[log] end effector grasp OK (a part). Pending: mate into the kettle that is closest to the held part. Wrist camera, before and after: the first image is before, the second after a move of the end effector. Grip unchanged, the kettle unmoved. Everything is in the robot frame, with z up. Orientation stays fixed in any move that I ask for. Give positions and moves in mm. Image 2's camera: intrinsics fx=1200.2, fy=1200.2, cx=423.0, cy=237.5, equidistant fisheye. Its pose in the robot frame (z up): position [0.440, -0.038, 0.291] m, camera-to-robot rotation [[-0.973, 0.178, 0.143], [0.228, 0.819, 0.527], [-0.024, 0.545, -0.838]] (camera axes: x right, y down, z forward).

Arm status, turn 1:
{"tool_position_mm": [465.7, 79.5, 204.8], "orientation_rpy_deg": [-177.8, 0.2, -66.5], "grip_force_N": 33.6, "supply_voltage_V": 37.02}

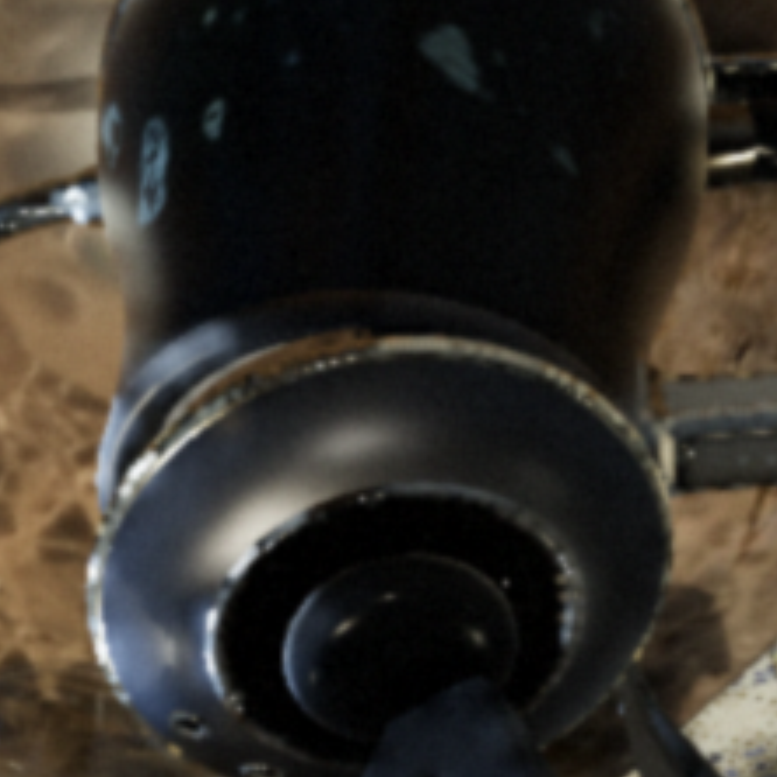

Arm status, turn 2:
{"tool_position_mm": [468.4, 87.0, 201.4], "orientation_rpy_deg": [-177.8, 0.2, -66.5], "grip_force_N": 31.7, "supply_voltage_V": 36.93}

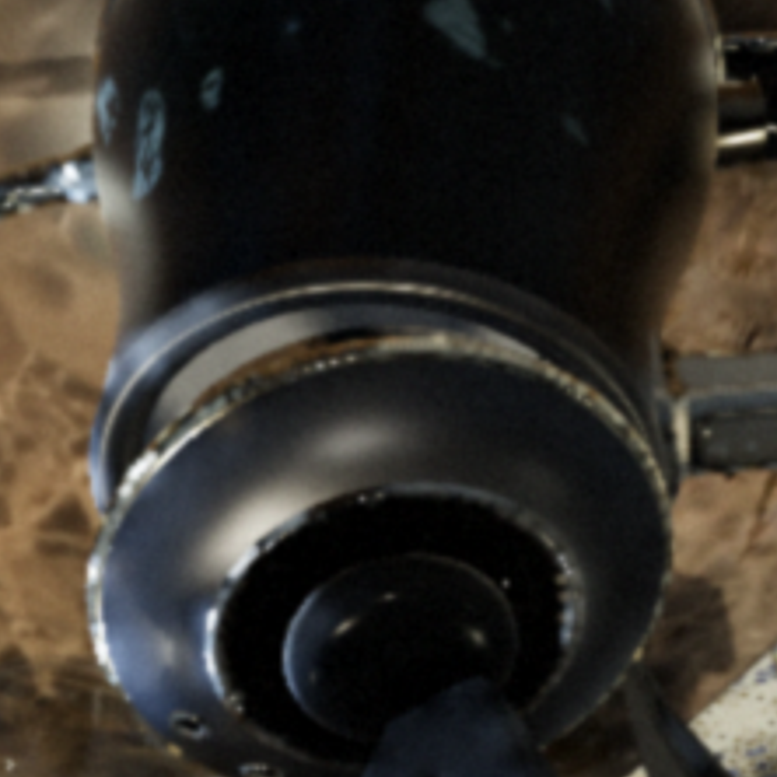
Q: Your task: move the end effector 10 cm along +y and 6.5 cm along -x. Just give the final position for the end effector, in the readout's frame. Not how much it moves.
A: [403.4, 187.0, 201.4]
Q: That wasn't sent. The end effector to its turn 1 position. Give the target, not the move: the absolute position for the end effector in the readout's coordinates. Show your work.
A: Now at [468.4, 87.0, 201.4]
Move by [-2.7, -7.5, 3.4]
x: 468.4 - 2.7 = 465.7
y: 87.0 - 7.5 = 79.5
z: 201.4 + 3.4 = 204.8
=> [465.7, 79.5, 204.8]
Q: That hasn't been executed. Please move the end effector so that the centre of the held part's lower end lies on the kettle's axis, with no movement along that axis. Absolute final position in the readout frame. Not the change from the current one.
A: [471.4, 96.1, 201.4]
